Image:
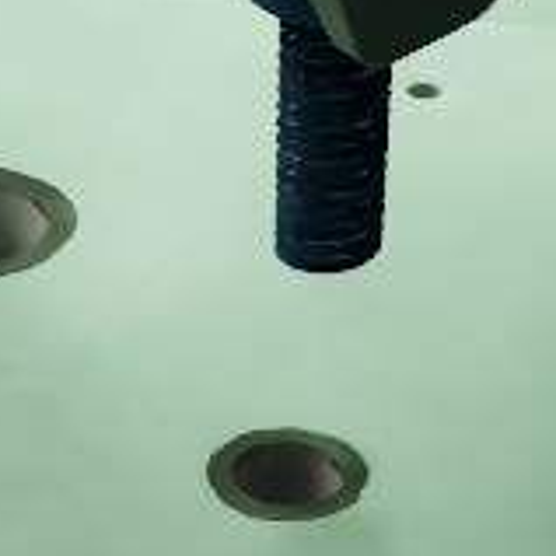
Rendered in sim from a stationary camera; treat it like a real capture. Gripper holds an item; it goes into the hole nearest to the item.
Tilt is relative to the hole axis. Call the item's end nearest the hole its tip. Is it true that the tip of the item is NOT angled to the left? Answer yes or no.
yes
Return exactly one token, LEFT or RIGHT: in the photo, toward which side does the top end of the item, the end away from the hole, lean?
LEFT
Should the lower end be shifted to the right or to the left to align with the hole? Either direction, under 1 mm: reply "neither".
left
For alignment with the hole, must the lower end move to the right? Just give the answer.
no
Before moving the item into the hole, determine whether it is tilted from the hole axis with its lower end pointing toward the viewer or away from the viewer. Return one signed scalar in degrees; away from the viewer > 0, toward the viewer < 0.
2.8
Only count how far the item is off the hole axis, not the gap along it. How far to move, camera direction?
1.1 mm toward the camera.
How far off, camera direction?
1.1 mm too far from the camera.
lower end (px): (328, 245)
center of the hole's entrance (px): (286, 473)
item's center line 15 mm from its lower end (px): (335, 55)
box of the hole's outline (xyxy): [230, 441, 343, 505]
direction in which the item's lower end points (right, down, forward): [0.07, 0.70, 0.71]
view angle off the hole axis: 55.7°
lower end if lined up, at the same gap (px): (304, 252)
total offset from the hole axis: 2.0 mm
